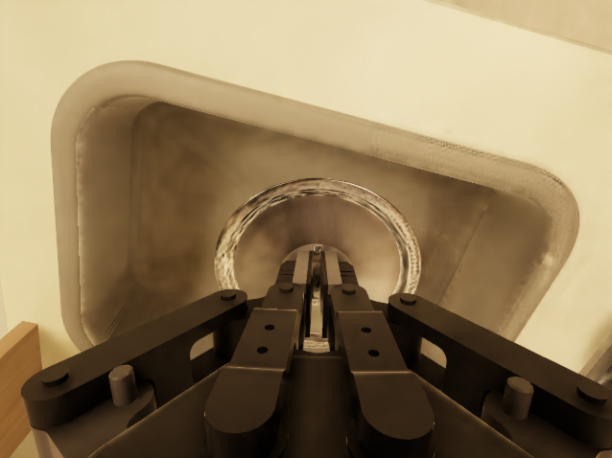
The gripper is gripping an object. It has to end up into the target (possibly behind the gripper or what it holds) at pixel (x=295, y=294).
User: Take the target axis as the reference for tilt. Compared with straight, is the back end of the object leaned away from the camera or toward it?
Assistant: Away from the camera
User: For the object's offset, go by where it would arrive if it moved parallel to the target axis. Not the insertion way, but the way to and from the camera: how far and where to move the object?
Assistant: 18.0 mm farther from the camera
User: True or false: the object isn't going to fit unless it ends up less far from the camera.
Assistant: False
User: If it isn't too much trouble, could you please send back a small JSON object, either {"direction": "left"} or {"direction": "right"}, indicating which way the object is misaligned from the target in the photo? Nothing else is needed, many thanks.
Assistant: {"direction": "right"}
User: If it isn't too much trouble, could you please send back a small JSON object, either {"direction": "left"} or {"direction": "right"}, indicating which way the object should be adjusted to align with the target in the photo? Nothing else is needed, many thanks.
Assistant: {"direction": "left"}
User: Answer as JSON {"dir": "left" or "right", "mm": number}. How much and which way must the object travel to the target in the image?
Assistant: {"dir": "left", "mm": 9.8}
